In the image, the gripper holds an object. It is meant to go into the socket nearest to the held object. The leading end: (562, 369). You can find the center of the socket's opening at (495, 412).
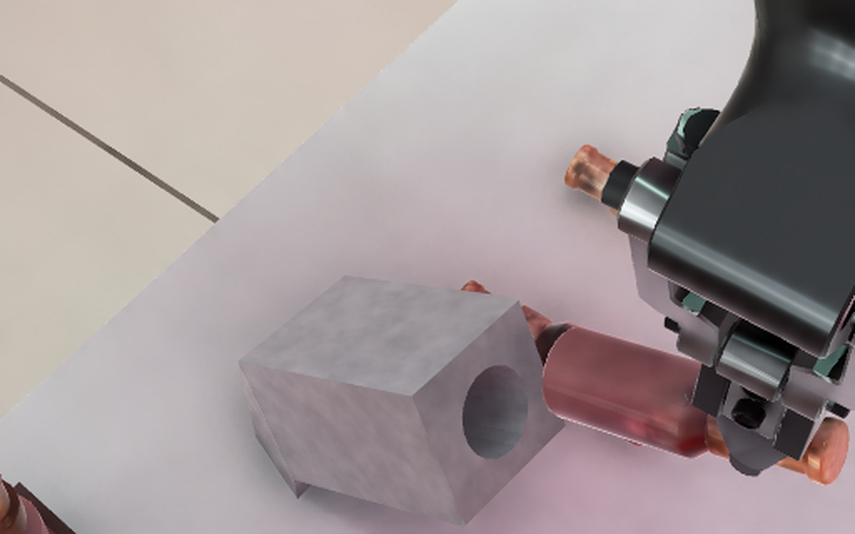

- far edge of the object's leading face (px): (583, 372)
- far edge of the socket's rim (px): (527, 417)
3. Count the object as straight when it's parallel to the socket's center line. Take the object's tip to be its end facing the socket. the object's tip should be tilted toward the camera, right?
no
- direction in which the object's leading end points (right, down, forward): [-0.80, -0.22, 0.55]
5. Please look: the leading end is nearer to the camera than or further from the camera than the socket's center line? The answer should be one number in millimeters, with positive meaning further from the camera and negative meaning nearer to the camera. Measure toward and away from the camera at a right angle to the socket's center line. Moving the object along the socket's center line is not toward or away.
0.1
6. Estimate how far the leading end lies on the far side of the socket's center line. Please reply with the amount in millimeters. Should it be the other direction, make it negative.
0.1
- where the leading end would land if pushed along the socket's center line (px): (505, 359)
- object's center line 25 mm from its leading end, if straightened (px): (660, 385)
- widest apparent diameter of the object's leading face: 90 px
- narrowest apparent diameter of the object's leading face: 42 px
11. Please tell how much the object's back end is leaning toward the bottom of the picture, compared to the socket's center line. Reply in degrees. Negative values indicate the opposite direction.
6
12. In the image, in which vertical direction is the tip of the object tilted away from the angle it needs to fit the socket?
Up
